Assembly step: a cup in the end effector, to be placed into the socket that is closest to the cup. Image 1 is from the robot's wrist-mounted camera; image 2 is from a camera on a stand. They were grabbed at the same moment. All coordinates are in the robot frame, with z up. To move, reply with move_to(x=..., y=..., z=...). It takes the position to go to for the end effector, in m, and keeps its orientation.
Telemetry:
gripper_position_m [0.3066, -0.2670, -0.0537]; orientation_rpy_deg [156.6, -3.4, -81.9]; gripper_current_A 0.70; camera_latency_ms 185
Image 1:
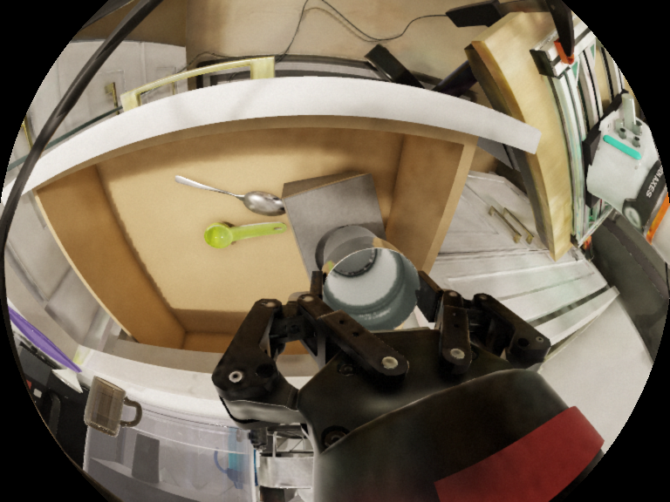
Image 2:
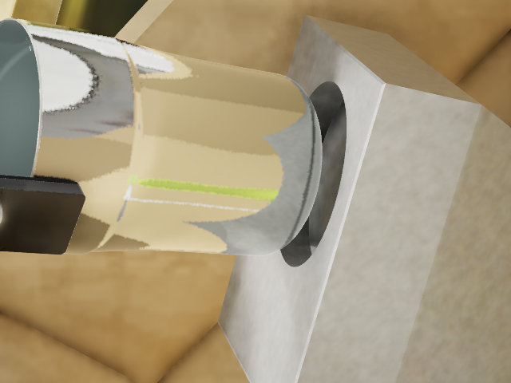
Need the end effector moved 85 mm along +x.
move_to(x=0.3916, y=-0.2670, z=-0.0537)
